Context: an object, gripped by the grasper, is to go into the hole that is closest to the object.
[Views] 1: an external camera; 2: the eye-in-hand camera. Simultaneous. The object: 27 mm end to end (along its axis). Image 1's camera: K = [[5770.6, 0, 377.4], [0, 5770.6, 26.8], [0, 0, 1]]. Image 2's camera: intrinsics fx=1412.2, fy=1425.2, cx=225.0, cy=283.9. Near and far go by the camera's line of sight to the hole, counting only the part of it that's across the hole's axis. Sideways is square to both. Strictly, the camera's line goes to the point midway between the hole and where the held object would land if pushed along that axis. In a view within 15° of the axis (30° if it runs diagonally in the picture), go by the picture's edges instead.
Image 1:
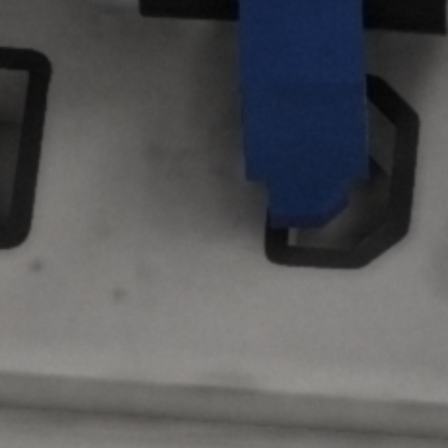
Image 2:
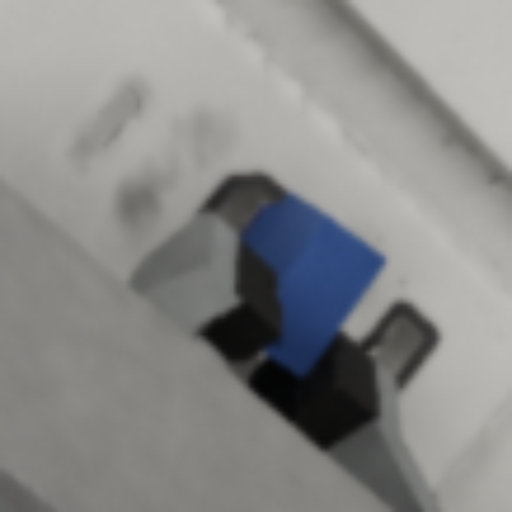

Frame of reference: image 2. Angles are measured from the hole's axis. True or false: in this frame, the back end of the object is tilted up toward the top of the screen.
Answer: False
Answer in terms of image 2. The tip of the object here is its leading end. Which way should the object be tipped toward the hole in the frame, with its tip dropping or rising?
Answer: dropping
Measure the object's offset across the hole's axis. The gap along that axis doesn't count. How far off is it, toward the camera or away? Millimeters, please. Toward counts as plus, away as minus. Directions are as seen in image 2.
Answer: -3.5 mm
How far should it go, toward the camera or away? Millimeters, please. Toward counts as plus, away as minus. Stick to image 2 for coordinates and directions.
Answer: +3.5 mm
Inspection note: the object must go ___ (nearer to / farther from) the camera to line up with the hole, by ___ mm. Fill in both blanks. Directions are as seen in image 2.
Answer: Nearer to, 3.5 mm
